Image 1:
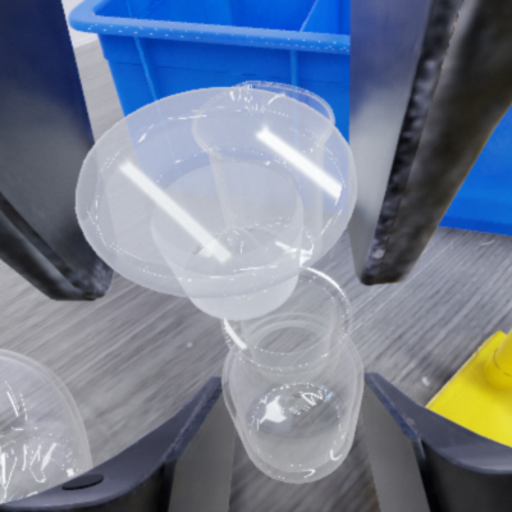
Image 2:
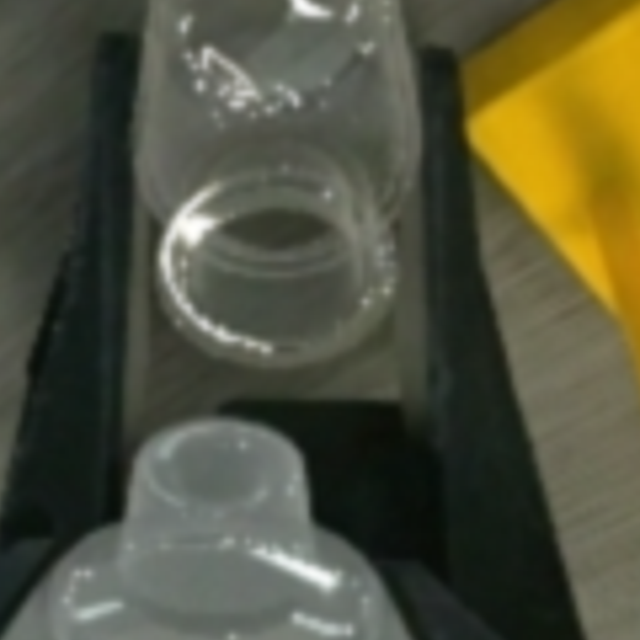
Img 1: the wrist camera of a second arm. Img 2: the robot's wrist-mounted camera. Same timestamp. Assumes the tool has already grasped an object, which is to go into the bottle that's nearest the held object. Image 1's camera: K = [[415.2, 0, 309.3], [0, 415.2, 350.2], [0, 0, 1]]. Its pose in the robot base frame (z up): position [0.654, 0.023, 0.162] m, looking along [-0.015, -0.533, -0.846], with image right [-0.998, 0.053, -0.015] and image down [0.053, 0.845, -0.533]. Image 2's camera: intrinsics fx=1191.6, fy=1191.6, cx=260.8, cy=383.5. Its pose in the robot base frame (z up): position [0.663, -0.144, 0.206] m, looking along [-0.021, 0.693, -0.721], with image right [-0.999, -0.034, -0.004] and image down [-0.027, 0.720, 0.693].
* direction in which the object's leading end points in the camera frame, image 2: [0.00, -0.76, 0.66]
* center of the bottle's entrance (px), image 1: [286, 312]

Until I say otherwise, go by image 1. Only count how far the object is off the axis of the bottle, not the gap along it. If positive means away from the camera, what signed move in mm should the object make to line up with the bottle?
+8.9 mm

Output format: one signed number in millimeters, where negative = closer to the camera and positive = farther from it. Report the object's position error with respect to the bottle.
-8.9
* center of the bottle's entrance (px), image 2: [276, 282]
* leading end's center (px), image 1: [241, 271]
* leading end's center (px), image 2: [219, 470]
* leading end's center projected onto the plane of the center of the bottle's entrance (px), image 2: [224, 335]
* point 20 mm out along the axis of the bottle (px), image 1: [280, 253]
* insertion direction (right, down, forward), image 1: [0.02, 0.53, 0.85]
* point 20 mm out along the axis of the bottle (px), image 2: [277, 384]
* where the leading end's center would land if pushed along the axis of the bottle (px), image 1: [258, 346]

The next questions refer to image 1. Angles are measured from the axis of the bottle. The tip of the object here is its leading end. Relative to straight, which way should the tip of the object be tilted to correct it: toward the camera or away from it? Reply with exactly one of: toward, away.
toward

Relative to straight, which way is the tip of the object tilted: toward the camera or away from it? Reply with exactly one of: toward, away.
away
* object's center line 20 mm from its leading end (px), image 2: [215, 610]
